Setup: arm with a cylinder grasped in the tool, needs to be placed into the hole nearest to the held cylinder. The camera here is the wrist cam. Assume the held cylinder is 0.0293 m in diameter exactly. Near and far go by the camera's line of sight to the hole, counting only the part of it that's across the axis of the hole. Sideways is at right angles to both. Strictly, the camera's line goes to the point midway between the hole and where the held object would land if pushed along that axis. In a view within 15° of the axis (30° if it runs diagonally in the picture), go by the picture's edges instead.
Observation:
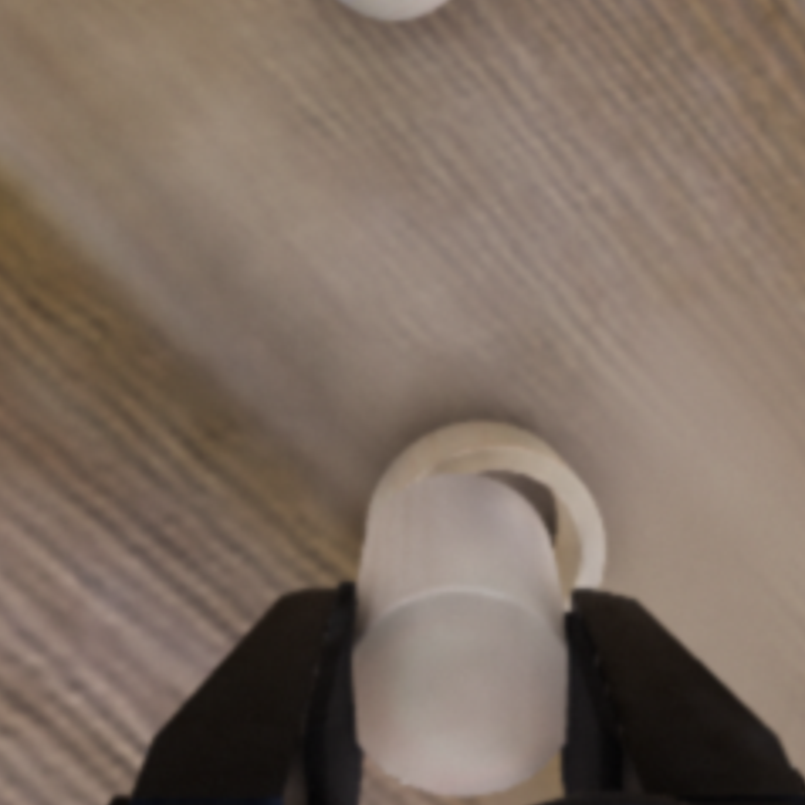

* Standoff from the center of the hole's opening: 18 mm

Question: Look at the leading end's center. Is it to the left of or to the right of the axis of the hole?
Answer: Left

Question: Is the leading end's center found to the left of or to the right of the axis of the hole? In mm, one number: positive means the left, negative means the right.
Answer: 5
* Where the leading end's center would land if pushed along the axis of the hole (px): (438, 514)

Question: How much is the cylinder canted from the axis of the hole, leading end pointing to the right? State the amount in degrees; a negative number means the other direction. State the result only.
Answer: 11
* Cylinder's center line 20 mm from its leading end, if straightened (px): (485, 627)
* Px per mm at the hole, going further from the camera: 5.3
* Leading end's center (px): (457, 560)

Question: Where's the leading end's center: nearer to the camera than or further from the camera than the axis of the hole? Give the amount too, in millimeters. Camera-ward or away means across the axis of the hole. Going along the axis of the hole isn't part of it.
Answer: 12 mm nearer

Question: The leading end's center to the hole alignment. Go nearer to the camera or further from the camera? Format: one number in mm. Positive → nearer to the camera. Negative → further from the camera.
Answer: -12
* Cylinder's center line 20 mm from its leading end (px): (459, 641)
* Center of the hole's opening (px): (491, 561)
